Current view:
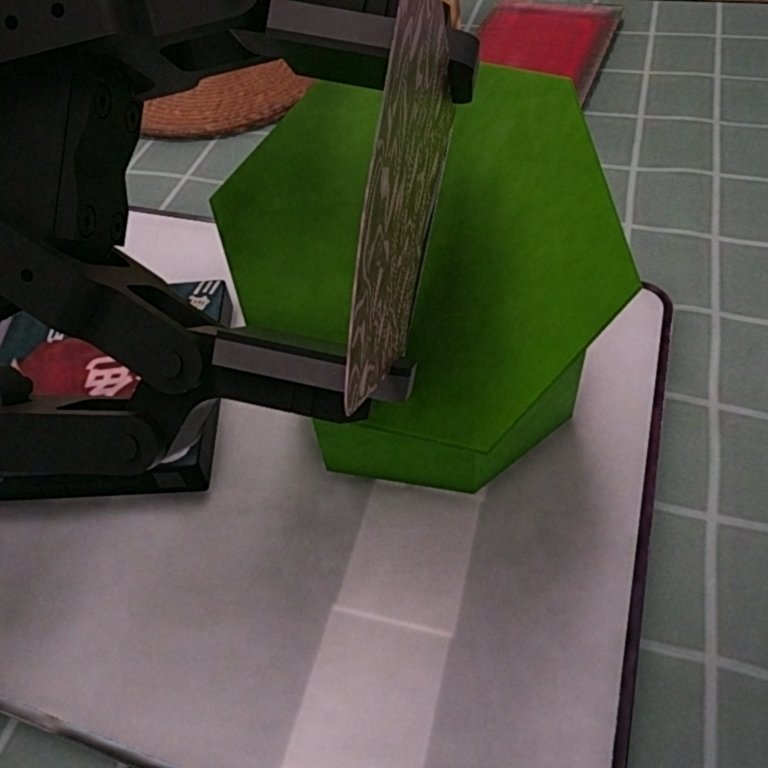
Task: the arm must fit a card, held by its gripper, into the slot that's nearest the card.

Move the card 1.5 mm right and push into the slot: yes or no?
No. That move goes the wrong way. Swing the card's rear end 3.3° right and 10.1° to the far side, pivoting on its leading end. Shift the card 1.5 mm left. Then guide it straight in.
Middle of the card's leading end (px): (425, 237)
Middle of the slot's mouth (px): (419, 241)
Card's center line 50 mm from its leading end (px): (406, 209)
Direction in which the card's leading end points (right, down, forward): [0.12, -0.12, 0.99]
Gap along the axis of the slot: 5.2 mm
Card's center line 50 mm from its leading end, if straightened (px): (420, 150)
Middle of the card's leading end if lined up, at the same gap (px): (418, 235)
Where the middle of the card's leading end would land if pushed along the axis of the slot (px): (426, 243)
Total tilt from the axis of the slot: 10.6°
